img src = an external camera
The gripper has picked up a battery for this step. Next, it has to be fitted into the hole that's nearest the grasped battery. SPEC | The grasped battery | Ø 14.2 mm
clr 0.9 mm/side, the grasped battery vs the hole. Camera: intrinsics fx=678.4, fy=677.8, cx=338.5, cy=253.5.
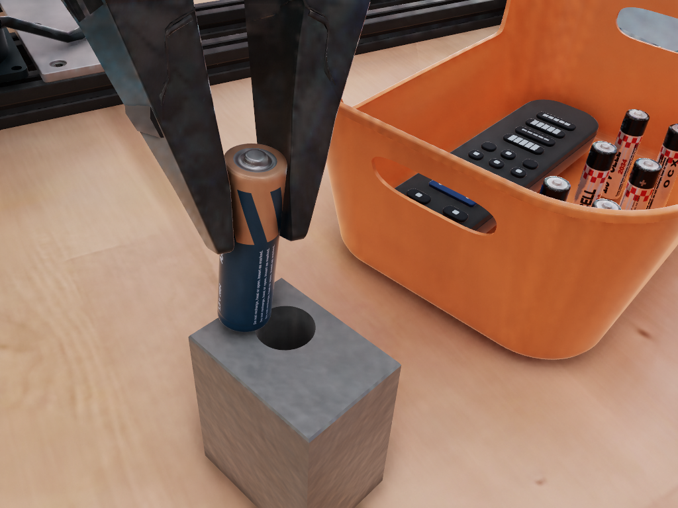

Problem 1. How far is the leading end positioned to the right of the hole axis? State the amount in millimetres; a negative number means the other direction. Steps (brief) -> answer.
Leading end at x=244, y=313, hole at x=285, y=327
Gap along the axis ≈ 1.3 mm
Pushed straight in, it lands at x=244, y=316
Its miss has a component of 40.7 px to the left
Scale that way ≈ 3.78 px/mm
Offset = 40.7 / 3.78 = 10.8 mm
So: -10.8
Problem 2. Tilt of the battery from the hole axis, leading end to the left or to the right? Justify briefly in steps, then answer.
Leading end at x=244, y=313
50 mm back along its center line: x=255, y=155
If it were straight, that would be at x=234, y=152
The difference has a component of 21.2 px to the right
At about 4.62 px/mm, that's 21.2 / 4.62 = 4.6 mm
Its top leans asin(4.6 / 50) = 5° that way, so its leading end points to the left
So: Left
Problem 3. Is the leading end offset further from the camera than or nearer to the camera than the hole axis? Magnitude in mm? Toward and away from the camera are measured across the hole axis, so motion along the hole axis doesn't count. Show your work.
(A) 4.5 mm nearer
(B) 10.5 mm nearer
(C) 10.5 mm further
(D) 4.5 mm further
Leading end at x=244, y=313, hole at x=285, y=327
Gap along the axis ≈ 1.3 mm
Pushed straight in, it lands at x=244, y=316
Its miss has a component of 12.2 px further from the camera
Scale that way ≈ 2.73 px/mm
Offset = 12.2 / 2.73 = 4.5 mm
So: D
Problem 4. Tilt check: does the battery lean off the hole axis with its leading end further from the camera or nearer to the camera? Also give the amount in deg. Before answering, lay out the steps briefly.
If it were straight, the battery would be seen about 45° from end-on
It's seen about 43° from end-on
Its top leans 45 - 43 = 2° nearer to the camera, so its leading end points further from the camera
So: Further, 2 degrees
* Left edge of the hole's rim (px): x=254, y=328
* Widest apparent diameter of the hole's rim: 61 px
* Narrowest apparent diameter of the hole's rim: 44 px
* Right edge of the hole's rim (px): x=315, y=325
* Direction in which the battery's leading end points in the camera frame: [-0.14, 0.75, 0.65]
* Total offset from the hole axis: 11.7 mm
